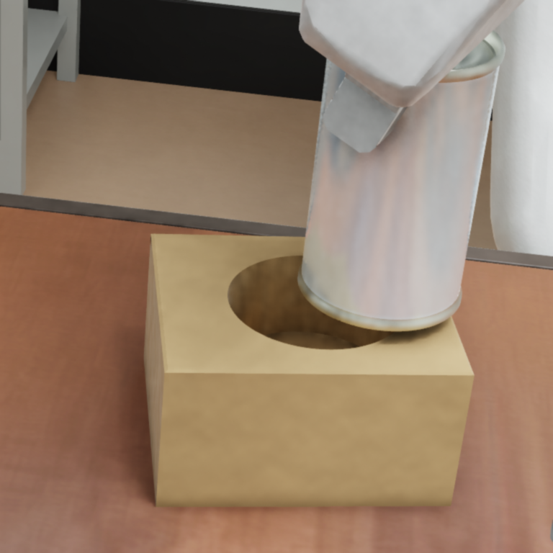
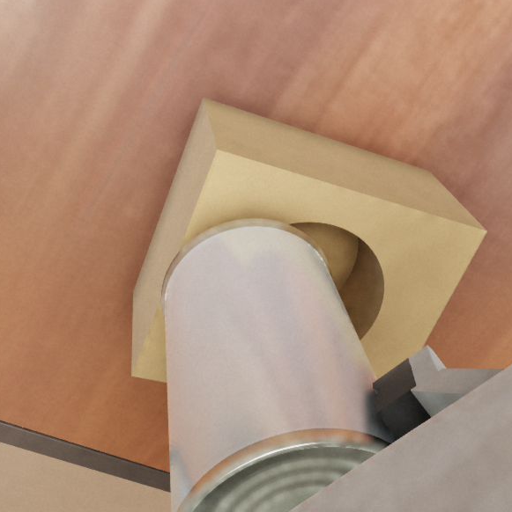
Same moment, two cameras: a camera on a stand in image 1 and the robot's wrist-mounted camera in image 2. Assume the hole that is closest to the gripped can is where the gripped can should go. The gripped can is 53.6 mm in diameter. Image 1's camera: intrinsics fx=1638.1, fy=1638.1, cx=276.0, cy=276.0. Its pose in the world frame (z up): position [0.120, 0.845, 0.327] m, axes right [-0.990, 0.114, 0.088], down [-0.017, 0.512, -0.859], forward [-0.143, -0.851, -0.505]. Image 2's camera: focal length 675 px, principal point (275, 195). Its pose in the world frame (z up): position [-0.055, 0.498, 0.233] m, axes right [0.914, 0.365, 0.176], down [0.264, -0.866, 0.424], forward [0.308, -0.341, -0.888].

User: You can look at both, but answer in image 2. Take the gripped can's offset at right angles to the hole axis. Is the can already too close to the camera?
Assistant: Yes

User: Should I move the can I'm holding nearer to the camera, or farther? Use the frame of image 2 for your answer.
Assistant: I should move it farther.

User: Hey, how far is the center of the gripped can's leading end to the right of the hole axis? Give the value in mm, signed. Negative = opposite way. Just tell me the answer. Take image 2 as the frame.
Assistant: -15.0

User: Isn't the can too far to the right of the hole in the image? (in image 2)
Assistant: No
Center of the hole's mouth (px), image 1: (316, 300)
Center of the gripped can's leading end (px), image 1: (379, 288)
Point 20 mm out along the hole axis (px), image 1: (322, 247)
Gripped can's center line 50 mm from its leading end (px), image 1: (399, 150)
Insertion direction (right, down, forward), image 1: [-0.09, 0.86, 0.51]
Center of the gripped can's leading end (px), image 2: (247, 293)
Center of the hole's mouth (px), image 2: (299, 300)
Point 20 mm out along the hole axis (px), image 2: (313, 337)
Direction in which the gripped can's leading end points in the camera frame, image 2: [-0.17, -0.43, 0.89]
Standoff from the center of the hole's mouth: 5.9 mm
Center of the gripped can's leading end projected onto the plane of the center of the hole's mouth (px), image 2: (245, 283)
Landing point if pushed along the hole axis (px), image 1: (376, 303)
